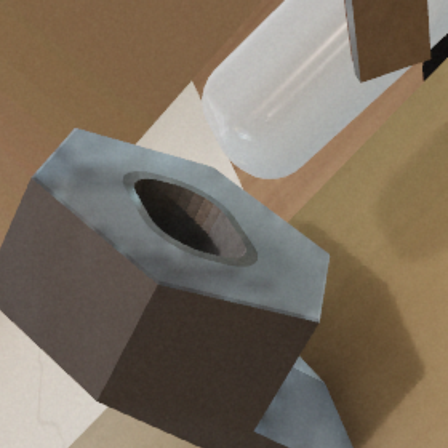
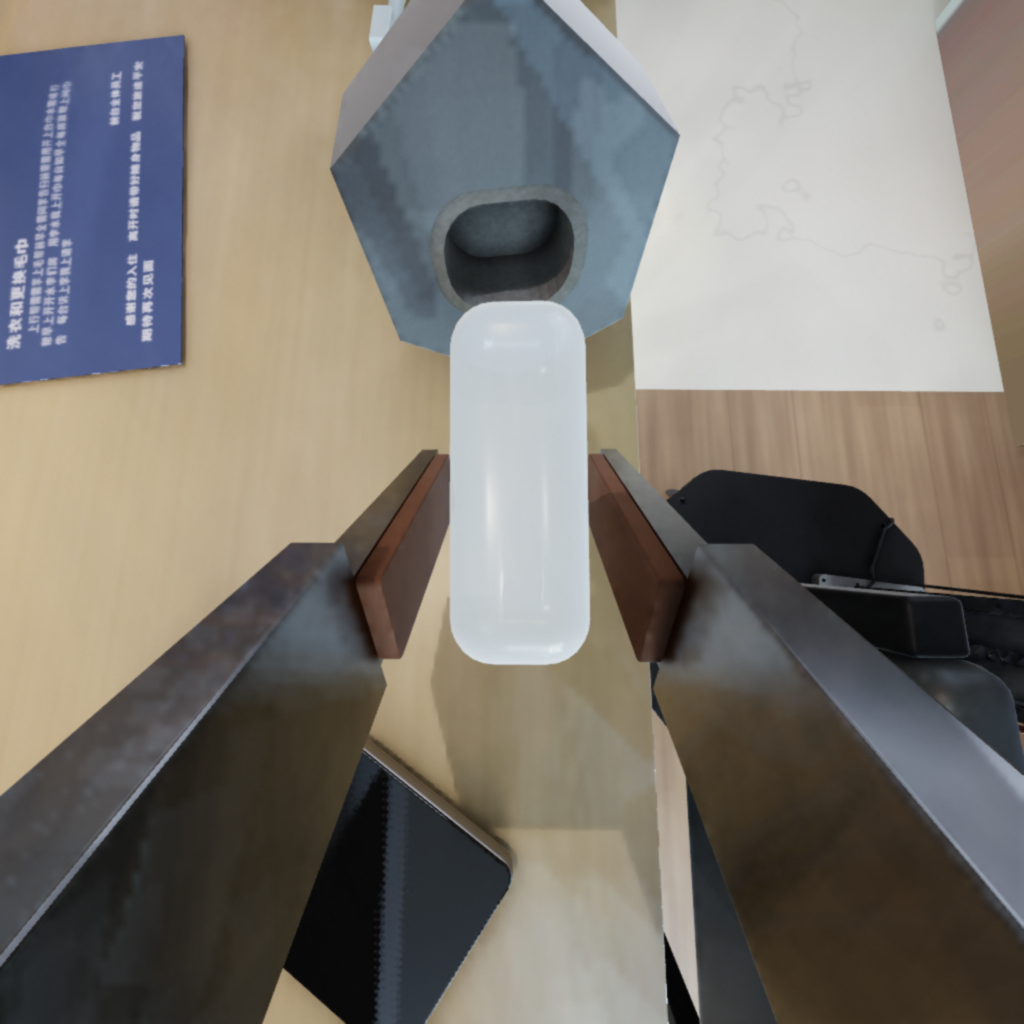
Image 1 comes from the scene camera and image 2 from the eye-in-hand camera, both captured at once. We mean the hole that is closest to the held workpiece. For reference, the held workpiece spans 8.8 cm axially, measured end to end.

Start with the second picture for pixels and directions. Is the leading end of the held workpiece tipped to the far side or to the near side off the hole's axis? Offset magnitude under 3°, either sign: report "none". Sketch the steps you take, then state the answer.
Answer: If it were straight, the held workpiece would be seen about 39° from end-on
It's seen about 57° from end-on
Its back end leans 57 - 39 = 18° to the far side, so its leading end points to the near side
Answer: Near side
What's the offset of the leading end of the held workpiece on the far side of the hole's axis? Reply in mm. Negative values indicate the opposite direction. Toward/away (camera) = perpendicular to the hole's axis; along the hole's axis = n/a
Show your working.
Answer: The second picture: leading end at (517, 314), hole at (509, 261)
The first picture: leading end at (225, 147), hole at (189, 217)
Let g be the gap along the axis, d the offset away from the second picture's camera, and s the offset to the right in the second picture
s ≈ -0.2 mm
In the second picture it looks 11.1 mm out along the axis: 0.53 g + 0.85 d = 11.1
In the first picture it looks 19.3 mm out along the axis: 0.93 g + 0.22 d + 0.28 s = 19.3
Solving: g = 20.8 mm, d = 0.1 mm
Answer: 0.1
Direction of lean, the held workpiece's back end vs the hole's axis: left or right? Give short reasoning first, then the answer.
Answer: Leading end at (517, 314)
50 mm back along its center line: (518, 506)
If it were straight, that would be at (543, 487)
The difference has a component of 29.5 px left
At about 4.34 px/mm, that's 29.5 / 4.34 = 6.8 mm
Its back end leans asin(6.8 / 50) = 8° that way, so its leading end points right
Answer: Left
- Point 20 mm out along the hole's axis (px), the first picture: (224, 150)
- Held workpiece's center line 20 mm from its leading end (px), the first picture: (285, 91)
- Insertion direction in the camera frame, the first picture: [-0.38, 0.80, 0.47]
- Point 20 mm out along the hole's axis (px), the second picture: (517, 311)
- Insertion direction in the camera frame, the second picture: [-0.10, -0.93, 0.36]
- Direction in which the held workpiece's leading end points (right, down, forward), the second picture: [-0.01, -1.00, 0.04]
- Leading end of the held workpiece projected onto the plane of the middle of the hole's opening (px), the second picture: (509, 261)
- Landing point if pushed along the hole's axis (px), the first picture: (189, 217)
